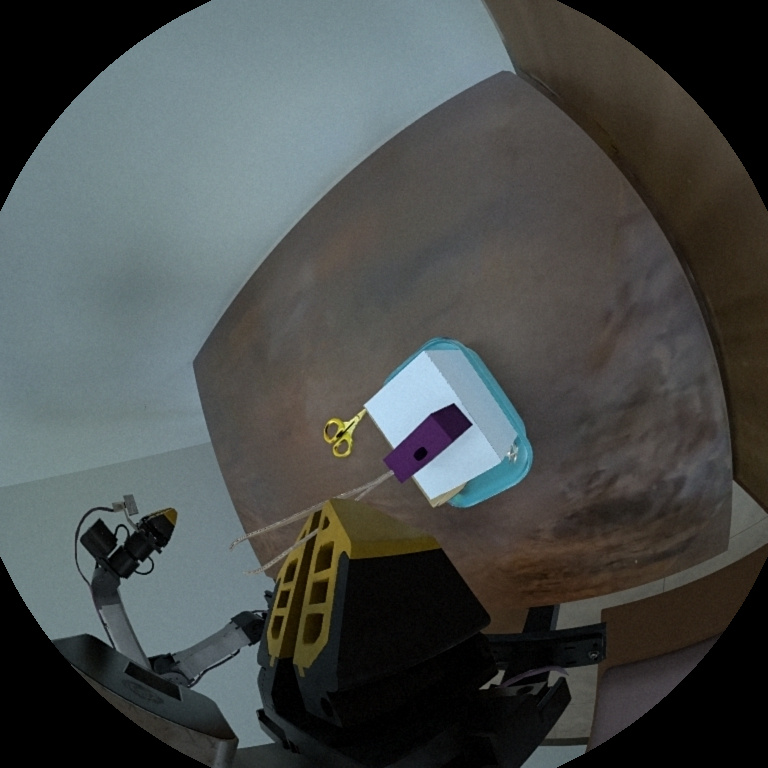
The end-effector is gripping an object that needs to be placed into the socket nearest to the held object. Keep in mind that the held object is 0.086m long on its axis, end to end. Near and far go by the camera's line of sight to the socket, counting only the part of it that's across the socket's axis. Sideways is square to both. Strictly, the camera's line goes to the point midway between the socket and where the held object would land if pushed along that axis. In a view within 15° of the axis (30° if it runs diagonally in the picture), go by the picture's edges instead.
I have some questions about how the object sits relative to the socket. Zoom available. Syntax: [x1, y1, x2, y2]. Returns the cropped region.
[350, 410, 460, 520]
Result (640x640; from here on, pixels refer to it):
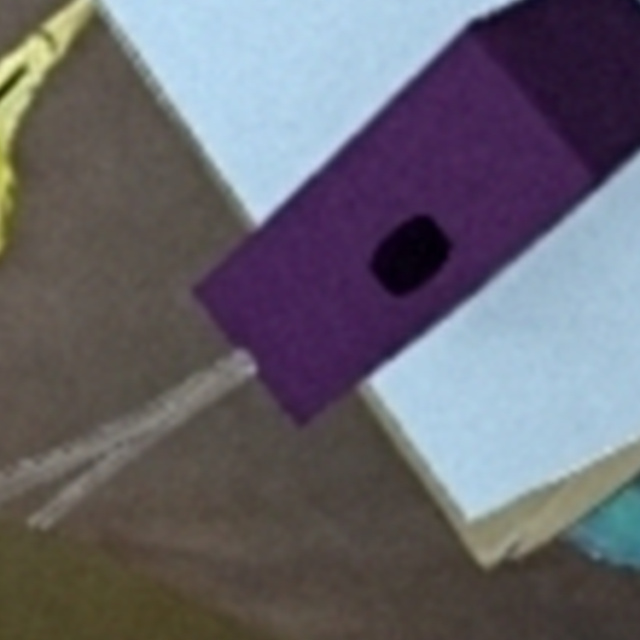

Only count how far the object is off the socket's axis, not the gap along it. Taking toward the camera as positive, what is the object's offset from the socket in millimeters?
-4 mm

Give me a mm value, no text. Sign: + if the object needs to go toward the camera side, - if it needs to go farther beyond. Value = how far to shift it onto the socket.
4

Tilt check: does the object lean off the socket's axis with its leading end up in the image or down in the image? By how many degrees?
0°
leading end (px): (242, 364)
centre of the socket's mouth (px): (410, 256)
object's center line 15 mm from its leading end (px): (137, 431)
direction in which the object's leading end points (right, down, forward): [0.57, -0.12, 0.82]
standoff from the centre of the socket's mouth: 26 mm
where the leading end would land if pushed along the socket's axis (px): (382, 273)
